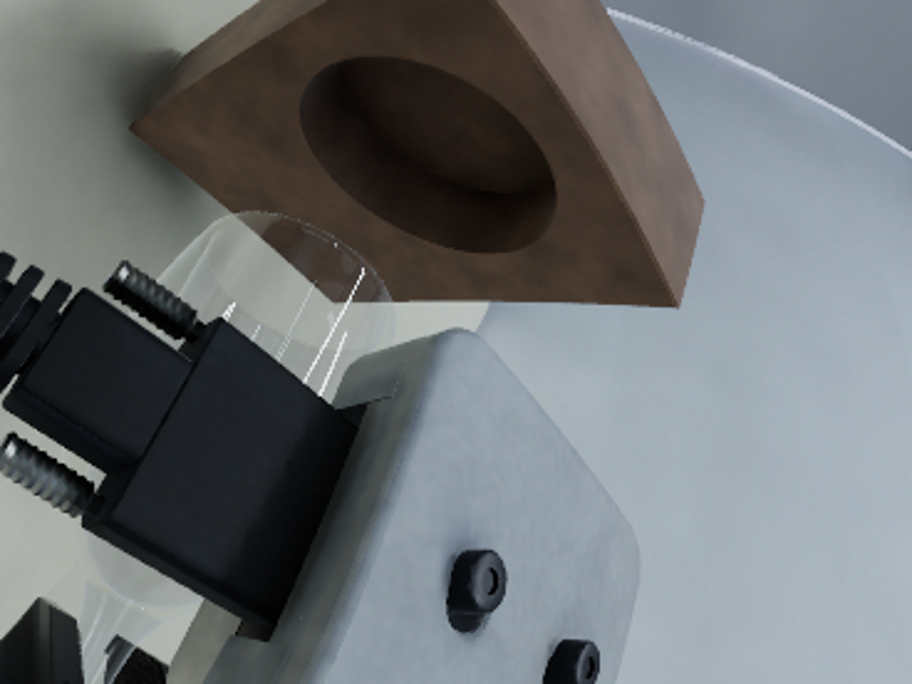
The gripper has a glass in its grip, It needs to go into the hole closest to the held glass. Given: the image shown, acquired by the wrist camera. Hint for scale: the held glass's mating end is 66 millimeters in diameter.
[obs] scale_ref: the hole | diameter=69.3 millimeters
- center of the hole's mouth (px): (423, 164)
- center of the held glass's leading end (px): (296, 286)
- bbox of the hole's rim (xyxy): [300, 57, 556, 253]
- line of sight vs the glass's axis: 57°
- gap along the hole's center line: 34.3 mm
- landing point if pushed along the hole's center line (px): (348, 195)
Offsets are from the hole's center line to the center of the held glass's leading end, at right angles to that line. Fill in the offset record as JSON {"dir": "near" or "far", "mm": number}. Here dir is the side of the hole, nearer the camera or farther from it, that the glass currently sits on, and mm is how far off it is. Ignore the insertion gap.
{"dir": "far", "mm": 32.4}
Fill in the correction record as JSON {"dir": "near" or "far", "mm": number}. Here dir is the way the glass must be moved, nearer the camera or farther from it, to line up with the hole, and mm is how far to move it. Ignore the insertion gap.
{"dir": "near", "mm": 32.4}
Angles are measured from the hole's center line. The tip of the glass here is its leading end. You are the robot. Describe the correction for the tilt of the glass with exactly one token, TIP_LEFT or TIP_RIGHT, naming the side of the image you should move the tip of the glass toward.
TIP_RIGHT
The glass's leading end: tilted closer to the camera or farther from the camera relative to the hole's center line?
farther
